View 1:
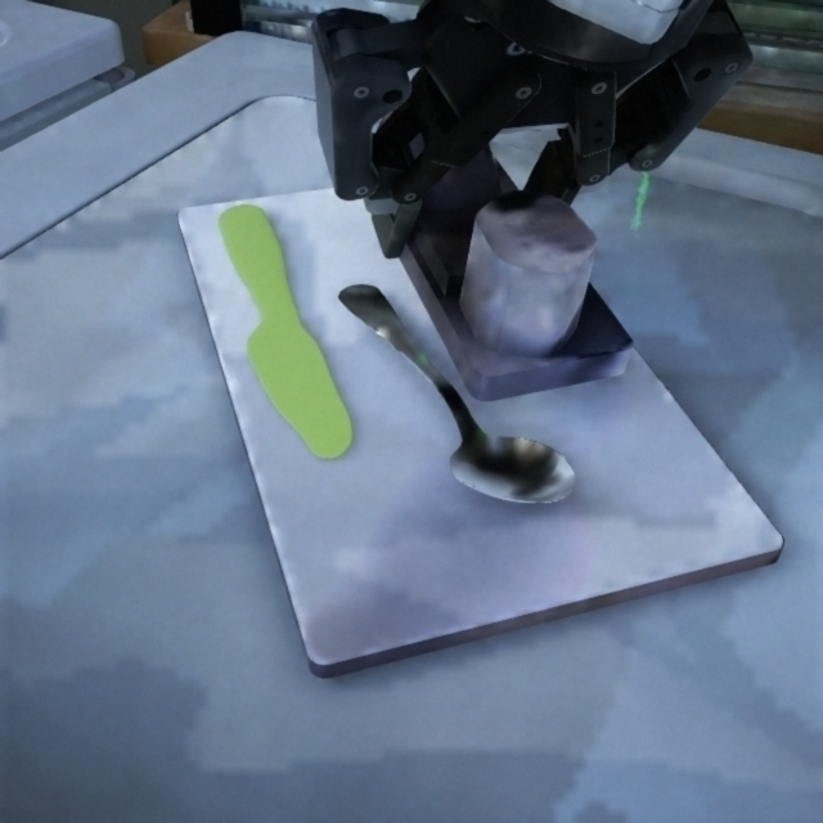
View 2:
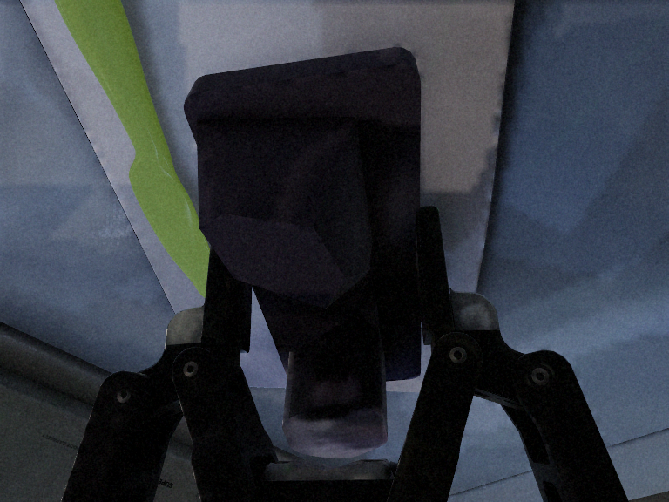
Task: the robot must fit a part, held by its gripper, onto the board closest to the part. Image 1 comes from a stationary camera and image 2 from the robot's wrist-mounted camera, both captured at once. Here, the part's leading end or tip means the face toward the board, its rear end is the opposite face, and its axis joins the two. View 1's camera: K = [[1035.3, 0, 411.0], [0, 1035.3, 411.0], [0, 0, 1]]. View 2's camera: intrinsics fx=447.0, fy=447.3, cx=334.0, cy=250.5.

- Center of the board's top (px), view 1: (425, 342)
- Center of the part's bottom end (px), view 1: (477, 264)
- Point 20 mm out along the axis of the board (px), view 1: (426, 299)
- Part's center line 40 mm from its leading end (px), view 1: (496, 171)
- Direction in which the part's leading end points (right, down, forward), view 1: [-0.12, 0.72, 0.68]
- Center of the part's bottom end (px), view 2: (334, 259)
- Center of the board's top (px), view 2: (295, 206)
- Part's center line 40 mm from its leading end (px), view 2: (332, 358)
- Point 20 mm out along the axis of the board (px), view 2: (286, 236)
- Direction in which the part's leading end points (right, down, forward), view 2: [0.02, -0.72, 0.70]
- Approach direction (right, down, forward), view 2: [0.10, -0.65, 0.75]
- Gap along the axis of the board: 32.6 mm
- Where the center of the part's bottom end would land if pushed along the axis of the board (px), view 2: (342, 207)
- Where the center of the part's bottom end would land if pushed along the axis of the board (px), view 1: (473, 335)

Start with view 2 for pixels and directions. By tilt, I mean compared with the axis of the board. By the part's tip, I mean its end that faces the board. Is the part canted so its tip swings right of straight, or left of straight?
Left

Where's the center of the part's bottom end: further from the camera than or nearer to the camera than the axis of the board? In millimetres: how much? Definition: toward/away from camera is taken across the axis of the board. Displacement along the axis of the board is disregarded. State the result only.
Nearer, 5.1 mm

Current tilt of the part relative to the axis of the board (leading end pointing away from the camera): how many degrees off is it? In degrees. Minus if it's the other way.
-4.1

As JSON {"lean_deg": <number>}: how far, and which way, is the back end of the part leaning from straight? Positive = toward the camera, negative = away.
{"lean_deg": -4.1}

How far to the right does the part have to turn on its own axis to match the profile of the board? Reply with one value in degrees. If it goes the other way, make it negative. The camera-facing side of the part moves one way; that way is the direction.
1.4
